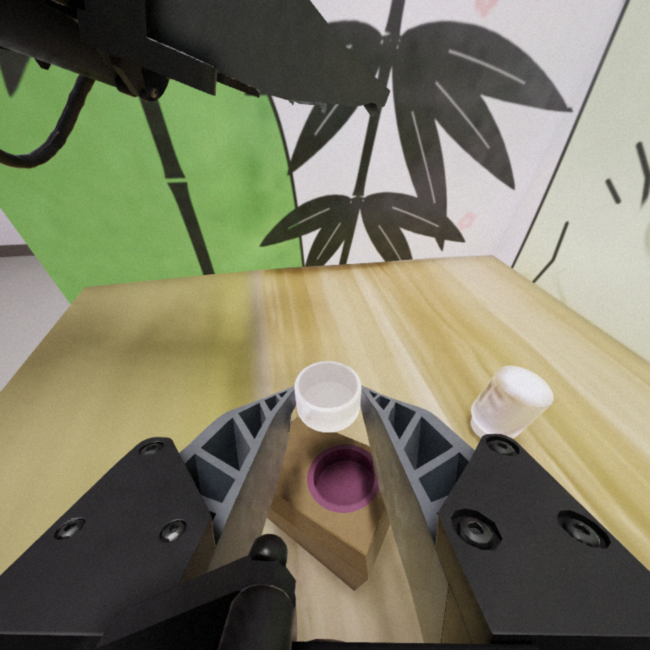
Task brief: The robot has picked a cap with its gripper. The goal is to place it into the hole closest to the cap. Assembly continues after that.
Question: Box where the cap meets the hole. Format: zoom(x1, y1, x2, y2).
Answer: zoom(240, 360, 430, 550)
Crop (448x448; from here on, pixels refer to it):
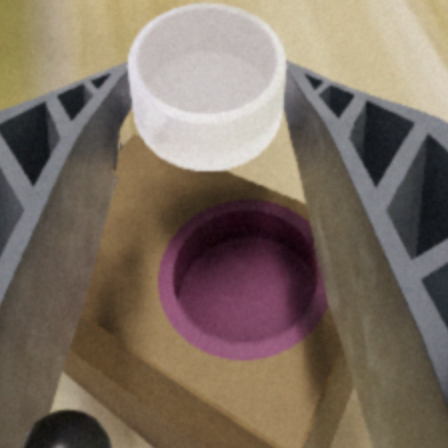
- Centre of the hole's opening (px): [244, 269]
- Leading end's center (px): [207, 107]
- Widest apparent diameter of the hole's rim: 145 px
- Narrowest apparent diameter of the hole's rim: 132 px
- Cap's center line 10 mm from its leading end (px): [207, 71]
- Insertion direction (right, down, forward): [0.12, 0.92, 0.38]
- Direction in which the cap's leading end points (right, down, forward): [0.02, 0.81, 0.58]
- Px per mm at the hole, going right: 4.9
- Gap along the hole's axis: 39.2 mm
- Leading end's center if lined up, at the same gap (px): [223, 118]
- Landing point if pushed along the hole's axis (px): [230, 255]

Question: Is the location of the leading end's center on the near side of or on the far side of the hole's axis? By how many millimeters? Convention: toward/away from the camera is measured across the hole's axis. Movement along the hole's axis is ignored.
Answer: Far side, 3.8 mm

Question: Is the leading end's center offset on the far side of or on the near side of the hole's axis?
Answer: Far side

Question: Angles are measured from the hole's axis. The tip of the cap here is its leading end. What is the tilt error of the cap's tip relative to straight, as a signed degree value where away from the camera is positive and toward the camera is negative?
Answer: +13.2°

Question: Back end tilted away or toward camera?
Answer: toward

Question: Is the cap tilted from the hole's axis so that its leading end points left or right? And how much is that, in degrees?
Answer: Left, 4.8 deg

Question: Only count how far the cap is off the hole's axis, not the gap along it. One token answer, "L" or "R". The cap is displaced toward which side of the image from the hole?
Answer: L
